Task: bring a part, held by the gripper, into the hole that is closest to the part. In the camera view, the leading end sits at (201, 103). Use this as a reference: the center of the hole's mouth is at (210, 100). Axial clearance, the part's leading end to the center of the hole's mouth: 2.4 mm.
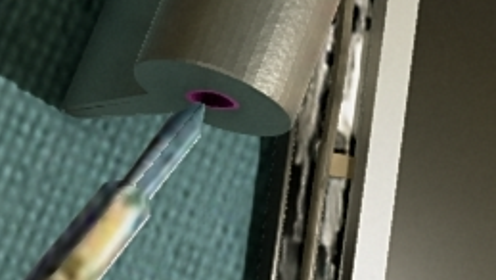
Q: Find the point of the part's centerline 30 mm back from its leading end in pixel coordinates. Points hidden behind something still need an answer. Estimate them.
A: (101, 239)
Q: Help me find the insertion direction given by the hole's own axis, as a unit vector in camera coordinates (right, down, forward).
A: [0.38, -0.91, 0.15]
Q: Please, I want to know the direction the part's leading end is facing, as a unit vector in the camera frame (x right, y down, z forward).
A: [0.59, -0.80, 0.07]
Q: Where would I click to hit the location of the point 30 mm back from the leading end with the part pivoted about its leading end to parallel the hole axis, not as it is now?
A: (139, 259)
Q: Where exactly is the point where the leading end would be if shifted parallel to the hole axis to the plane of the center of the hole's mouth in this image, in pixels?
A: (206, 91)
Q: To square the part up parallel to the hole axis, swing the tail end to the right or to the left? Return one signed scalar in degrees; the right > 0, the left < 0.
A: +14.5
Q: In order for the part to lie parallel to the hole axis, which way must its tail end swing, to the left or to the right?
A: Right
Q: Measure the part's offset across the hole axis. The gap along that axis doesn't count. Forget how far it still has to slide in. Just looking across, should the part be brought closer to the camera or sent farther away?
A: farther away
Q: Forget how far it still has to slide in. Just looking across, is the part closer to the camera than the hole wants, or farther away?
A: closer
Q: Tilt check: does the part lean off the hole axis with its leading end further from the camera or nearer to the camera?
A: Nearer
